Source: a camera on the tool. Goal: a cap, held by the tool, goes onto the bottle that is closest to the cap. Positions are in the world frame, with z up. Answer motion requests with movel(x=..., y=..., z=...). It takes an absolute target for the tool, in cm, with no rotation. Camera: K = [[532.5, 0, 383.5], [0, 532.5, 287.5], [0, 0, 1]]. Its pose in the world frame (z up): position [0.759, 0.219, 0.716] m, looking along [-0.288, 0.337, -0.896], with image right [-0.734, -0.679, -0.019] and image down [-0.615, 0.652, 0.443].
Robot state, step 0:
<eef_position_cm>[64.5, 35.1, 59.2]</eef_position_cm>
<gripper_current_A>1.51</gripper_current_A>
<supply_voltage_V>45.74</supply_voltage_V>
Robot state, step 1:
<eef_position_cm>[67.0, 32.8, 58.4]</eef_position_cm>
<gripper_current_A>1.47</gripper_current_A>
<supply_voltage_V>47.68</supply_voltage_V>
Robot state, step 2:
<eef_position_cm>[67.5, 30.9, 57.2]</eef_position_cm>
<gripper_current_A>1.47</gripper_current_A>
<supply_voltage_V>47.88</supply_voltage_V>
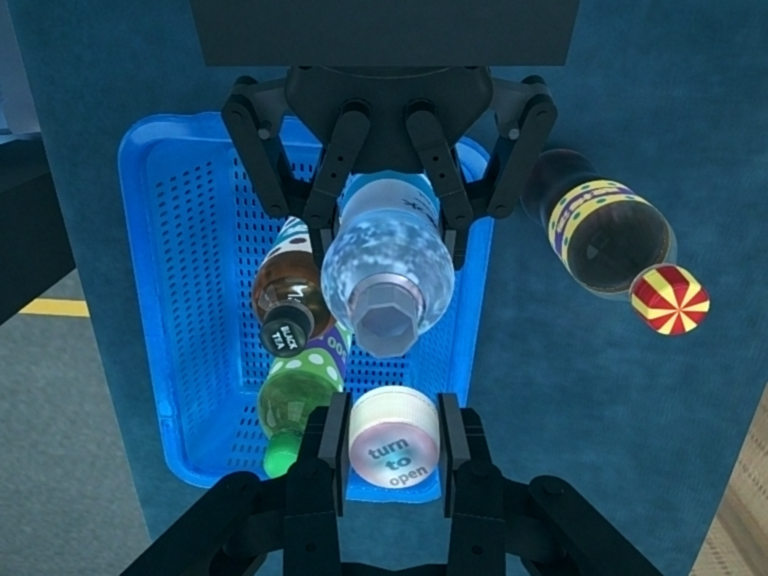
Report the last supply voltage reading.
47.88 V

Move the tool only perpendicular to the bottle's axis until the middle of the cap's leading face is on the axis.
movel(x=69.0, y=29.7, z=57.2)

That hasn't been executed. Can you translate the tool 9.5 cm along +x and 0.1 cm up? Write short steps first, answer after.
Now at [67.5, 30.9, 57.2]
Move by [9.5, 0.0, 0.1]
x: 67.5 + 9.5 = 77.0
y: 30.9 + 0.0 = 30.9
z: 57.2 + 0.1 = 57.3
Answer: movel(x=77.0, y=30.9, z=57.3)
